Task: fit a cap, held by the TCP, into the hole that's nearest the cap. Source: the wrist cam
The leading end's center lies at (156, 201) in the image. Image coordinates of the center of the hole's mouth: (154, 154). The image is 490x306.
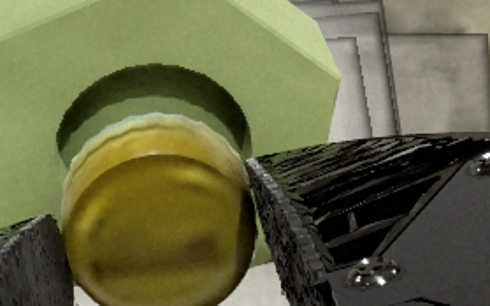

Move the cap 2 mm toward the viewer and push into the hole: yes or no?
No. That move goes the wrong way. Swing the cap's back end 6° away from the viewer, pivoting on its leading end. Shift the cap 2 mm away from the viewer. Then slide it straight in.
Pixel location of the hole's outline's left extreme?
(54, 165)
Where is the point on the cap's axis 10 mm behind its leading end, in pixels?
(160, 230)
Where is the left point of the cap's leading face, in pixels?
(62, 211)
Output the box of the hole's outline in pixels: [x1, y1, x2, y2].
[53, 63, 252, 237]
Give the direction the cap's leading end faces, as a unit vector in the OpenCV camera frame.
[-0.10, -0.41, 0.91]
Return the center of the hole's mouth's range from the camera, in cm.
19.7 cm
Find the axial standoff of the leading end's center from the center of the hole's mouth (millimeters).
17
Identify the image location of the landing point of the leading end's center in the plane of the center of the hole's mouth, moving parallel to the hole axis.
(150, 146)
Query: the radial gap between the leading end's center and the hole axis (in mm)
2
